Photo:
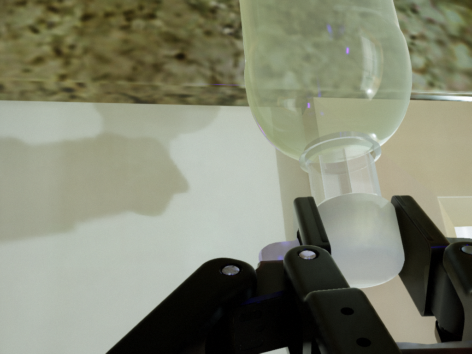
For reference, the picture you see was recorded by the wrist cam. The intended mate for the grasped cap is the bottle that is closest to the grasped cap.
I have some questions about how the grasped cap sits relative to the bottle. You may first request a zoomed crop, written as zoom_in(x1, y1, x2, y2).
zoom_in(280, 150, 420, 290)
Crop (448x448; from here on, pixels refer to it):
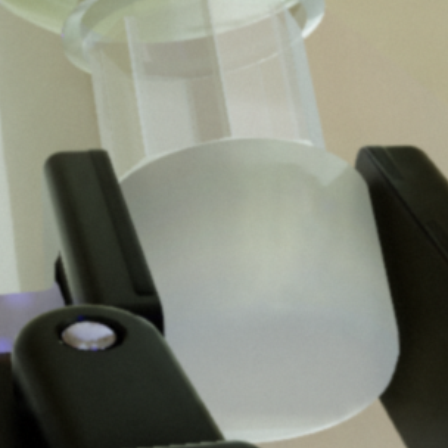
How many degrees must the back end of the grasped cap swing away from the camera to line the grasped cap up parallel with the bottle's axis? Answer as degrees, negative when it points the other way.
15.7
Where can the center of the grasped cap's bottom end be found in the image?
(231, 218)
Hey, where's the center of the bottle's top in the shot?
(217, 176)
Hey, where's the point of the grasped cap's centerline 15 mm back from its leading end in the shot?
(252, 347)
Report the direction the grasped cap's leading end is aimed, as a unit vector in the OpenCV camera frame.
[0.01, -0.78, 0.63]
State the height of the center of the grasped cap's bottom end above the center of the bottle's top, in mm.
4.7 mm
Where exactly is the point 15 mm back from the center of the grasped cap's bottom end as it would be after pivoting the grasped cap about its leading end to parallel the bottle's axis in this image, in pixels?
(256, 361)
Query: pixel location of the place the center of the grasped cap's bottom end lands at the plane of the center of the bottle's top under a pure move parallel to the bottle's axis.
(223, 176)
